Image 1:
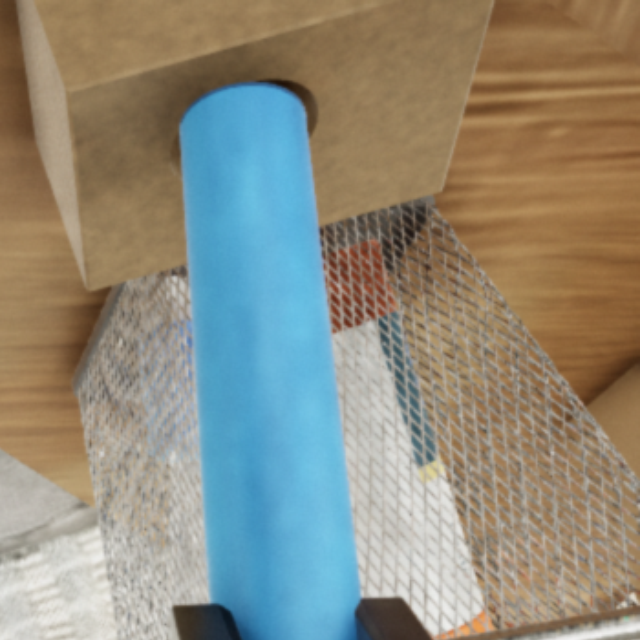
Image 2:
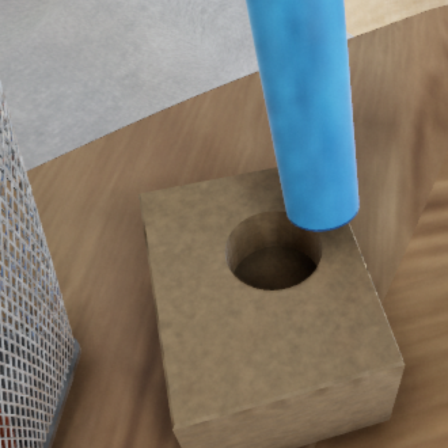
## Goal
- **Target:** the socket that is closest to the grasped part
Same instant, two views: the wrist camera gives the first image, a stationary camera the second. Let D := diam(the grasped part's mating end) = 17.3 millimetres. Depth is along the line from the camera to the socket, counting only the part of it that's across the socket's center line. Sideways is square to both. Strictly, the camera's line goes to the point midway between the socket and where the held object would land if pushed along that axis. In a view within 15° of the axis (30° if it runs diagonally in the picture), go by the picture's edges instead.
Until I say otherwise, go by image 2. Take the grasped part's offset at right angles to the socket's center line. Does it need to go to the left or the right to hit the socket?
left
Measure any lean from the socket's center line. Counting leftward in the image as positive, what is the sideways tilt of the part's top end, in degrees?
6°
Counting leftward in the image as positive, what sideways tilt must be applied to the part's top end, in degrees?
-6°
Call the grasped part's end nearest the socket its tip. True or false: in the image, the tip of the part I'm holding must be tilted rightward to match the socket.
False
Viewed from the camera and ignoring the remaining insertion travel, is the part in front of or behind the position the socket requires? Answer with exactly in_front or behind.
behind
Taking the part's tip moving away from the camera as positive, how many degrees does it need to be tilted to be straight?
13°
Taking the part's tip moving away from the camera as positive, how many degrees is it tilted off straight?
-13°
